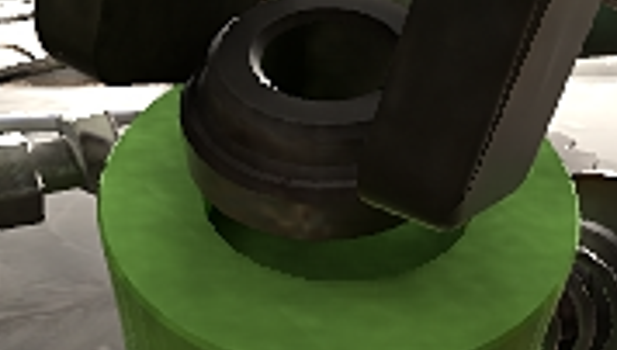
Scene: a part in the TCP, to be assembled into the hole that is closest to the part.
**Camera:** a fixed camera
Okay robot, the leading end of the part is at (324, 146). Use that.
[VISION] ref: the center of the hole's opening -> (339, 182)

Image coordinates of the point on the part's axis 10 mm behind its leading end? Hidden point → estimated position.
(326, 53)

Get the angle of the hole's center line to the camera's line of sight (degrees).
49

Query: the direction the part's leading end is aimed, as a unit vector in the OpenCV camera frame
[0.01, 0.56, 0.83]

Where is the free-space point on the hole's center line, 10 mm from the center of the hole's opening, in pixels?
(345, 93)

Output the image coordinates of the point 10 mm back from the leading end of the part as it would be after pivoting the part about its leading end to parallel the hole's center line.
(330, 49)

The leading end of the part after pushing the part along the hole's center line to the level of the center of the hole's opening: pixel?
(323, 176)

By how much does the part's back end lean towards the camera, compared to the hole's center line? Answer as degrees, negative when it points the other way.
3

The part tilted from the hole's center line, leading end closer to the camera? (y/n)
no

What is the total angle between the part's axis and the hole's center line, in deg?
3
